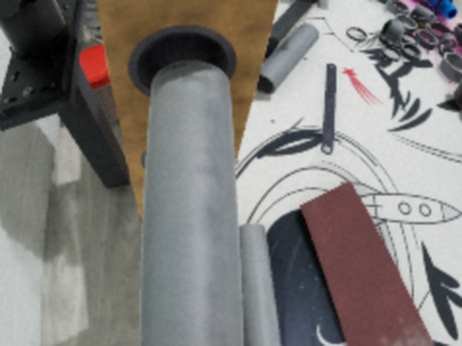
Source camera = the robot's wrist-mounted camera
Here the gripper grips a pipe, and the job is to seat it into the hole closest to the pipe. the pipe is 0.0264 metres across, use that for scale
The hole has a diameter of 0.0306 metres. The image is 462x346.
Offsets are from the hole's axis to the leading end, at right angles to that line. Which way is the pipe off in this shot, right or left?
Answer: It's off to the right.
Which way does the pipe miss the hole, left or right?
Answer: right
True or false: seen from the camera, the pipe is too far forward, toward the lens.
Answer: False
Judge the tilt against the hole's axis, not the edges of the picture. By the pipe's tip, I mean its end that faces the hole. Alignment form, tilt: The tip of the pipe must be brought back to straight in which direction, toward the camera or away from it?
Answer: The tip must be brought back 2° away from the camera.
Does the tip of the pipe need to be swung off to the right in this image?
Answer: No.
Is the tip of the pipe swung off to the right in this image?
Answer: Yes.
